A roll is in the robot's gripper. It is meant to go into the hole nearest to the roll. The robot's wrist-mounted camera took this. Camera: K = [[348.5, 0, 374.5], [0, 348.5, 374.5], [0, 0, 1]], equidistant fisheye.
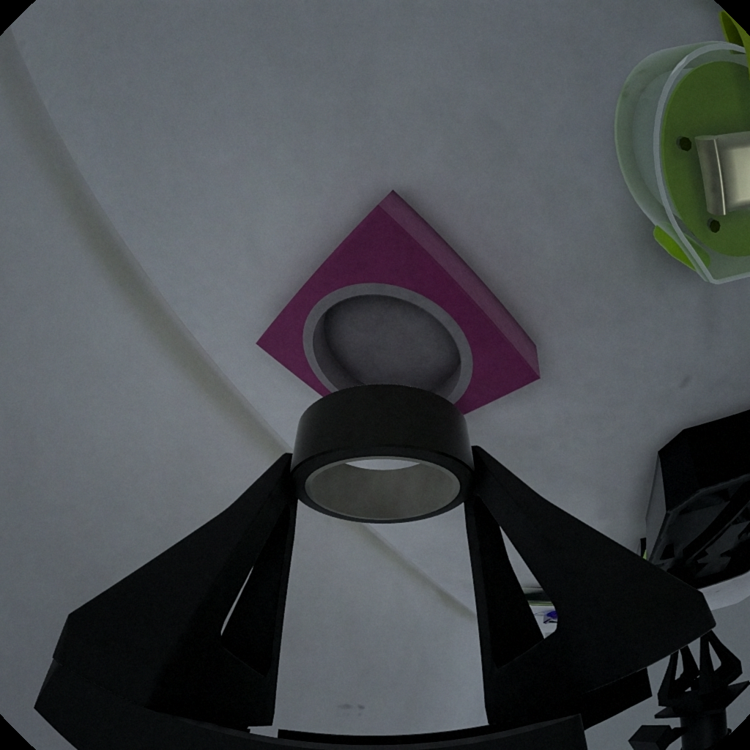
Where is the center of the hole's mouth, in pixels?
(383, 361)
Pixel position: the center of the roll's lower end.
(382, 439)
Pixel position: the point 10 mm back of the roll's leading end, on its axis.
(382, 468)
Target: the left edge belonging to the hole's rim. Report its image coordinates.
(312, 337)
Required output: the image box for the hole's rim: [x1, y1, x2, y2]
[312, 294, 461, 412]
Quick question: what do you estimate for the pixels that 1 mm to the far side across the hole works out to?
2.1
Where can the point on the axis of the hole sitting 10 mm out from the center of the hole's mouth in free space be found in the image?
(376, 381)
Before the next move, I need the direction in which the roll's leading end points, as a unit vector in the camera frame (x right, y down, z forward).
[0.02, -0.73, 0.69]
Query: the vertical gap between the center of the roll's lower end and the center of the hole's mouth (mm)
28.5
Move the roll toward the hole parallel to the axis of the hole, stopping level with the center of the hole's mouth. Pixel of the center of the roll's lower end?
(402, 375)
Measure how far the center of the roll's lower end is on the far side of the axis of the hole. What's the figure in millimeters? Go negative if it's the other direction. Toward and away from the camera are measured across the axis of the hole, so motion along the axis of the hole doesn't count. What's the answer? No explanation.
+3.5
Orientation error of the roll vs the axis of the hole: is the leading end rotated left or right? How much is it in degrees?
15° left
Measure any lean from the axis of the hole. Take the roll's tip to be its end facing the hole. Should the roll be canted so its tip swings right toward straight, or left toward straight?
Right
